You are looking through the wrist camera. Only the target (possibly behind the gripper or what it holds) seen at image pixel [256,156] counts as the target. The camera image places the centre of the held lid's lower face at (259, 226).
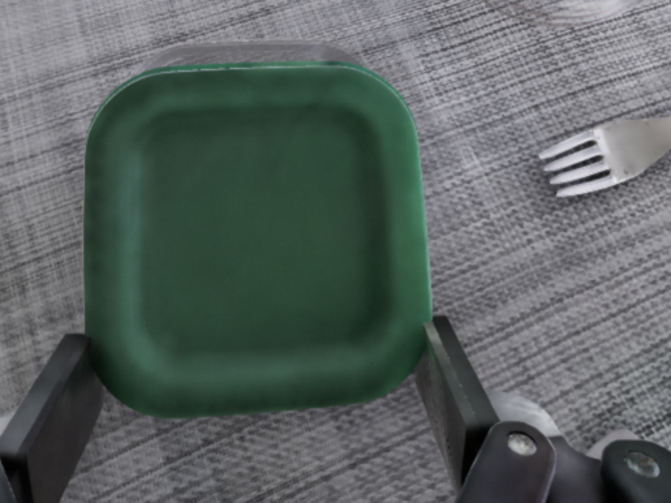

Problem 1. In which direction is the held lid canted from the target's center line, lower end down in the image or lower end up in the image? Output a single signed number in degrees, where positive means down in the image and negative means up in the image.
-14
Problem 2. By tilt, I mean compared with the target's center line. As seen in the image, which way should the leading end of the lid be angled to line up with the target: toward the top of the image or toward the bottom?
bottom
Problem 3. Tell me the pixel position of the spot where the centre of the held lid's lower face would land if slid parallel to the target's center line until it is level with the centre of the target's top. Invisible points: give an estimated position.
(260, 236)
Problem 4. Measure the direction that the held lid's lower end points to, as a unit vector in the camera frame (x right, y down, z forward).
[-0.08, 0.13, 0.99]
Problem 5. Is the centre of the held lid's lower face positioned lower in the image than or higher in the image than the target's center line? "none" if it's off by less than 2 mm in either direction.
Lower
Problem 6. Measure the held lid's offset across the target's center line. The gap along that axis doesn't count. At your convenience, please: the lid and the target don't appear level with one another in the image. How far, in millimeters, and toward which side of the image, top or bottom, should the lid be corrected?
Toward the top, 24.2 mm
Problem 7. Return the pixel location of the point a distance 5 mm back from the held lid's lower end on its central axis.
(258, 227)
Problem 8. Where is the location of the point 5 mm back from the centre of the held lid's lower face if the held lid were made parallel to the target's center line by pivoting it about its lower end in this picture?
(258, 223)
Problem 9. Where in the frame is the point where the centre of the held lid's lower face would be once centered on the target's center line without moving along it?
(254, 141)
